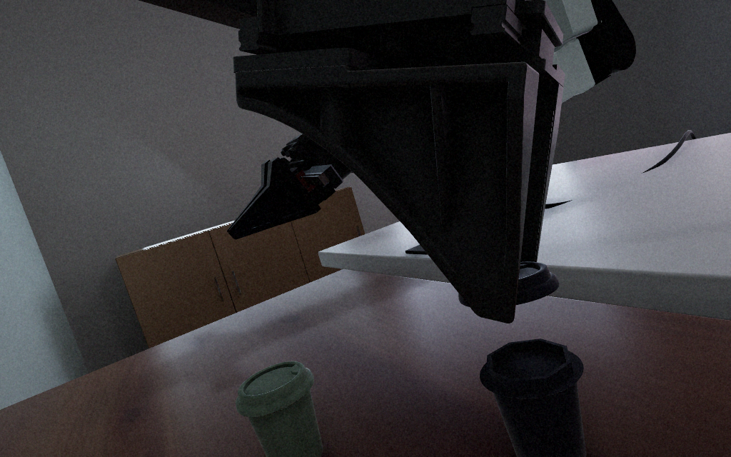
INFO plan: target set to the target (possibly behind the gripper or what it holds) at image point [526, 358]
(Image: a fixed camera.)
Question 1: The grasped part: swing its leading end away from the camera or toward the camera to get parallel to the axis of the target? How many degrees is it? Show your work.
If it were straight, the grasped part would be seen about 70° from end-on
It's seen about 74° from end-on
Its tail end leans 74 - 70 = 4° away from the camera, so its leading end points toward the camera
Answer: Away, 4°
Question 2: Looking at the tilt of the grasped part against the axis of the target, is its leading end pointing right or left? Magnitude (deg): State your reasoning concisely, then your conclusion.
Leading end at (507, 291)
10 mm back along its center line: (501, 265)
If it were straight, that would be at (501, 266)
The difference has a component of 0.5 px right
At about 2.81 px/mm, that's 0.5 / 2.81 = 0.2 mm
Its tail end leans asin(0.2 / 10) = 1° that way, so its leading end points left
Answer: Left, 1°
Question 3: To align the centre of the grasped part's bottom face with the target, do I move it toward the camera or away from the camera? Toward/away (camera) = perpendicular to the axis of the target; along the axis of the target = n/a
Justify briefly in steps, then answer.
Leading end at (507, 291), target at (526, 358)
Gap along the axis ≈ 22.7 mm
Pushed straight on, it lands at (521, 347)
Its miss has a component of 11.2 px away from the camera
Scale that way ≈ 1.32 px/mm
Offset = 11.2 / 1.32 = 8.5 mm
Answer: Toward
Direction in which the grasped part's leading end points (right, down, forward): [0.24, 0.97, 0.06]
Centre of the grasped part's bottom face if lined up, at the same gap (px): (511, 299)
